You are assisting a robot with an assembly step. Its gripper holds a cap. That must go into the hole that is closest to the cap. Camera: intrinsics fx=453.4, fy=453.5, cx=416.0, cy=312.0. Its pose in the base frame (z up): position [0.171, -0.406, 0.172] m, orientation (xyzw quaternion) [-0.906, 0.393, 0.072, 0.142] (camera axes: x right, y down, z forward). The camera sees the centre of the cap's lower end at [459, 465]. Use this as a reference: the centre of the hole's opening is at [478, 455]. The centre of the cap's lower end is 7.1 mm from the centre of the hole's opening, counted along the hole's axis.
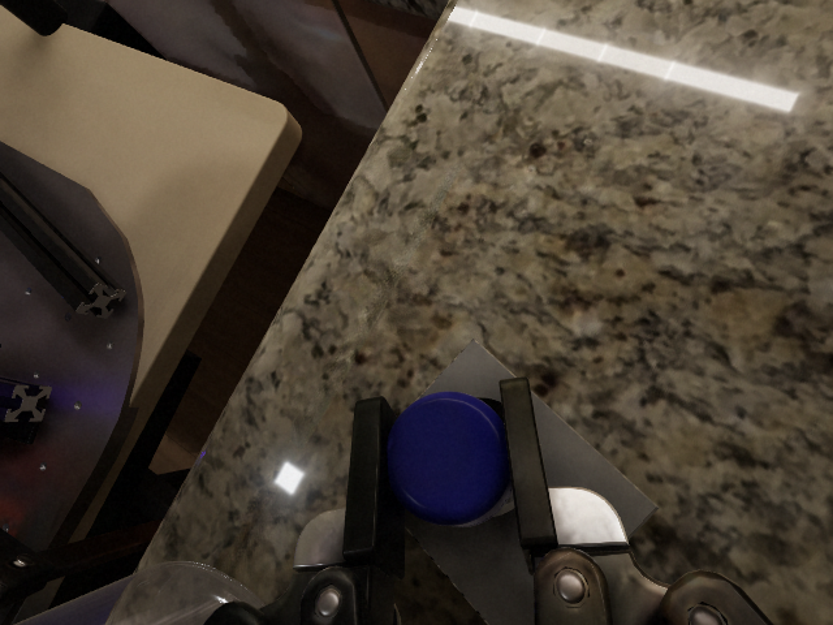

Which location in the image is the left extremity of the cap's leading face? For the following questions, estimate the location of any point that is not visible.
[405, 464]
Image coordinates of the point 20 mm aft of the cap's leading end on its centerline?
[446, 453]
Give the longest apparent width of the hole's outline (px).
122 px
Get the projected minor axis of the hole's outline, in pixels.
114 px
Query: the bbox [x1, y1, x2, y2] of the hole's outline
[422, 397, 538, 517]
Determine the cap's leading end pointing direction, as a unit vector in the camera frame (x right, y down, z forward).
[0.24, 0.44, 0.87]
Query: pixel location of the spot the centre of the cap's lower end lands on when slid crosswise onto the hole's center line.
[475, 458]
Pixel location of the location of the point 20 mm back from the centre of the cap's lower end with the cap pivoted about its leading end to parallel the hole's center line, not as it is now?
[445, 476]
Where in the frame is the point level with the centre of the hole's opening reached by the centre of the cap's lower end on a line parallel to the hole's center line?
[463, 462]
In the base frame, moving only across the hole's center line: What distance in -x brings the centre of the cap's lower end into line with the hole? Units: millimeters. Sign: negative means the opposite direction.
-4.5
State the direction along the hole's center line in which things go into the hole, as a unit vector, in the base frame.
[0.00, 0.00, -1.00]
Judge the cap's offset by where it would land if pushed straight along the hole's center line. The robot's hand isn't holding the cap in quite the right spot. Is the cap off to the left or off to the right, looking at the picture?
It's off to the left.
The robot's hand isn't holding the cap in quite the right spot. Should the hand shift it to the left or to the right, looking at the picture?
It should shift it to the right.
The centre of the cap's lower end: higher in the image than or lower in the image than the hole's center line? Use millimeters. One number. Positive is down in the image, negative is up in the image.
+2.0
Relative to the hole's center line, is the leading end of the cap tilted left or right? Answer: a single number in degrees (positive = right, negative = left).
0
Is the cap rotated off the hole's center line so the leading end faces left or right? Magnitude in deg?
0°
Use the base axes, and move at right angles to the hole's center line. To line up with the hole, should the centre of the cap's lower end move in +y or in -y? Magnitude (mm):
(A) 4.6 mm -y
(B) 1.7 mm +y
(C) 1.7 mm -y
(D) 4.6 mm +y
C
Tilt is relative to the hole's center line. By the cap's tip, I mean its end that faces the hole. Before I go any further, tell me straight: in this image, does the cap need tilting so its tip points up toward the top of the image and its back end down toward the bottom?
Yes
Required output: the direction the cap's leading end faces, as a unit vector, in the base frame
[-0.17, -0.17, -0.97]
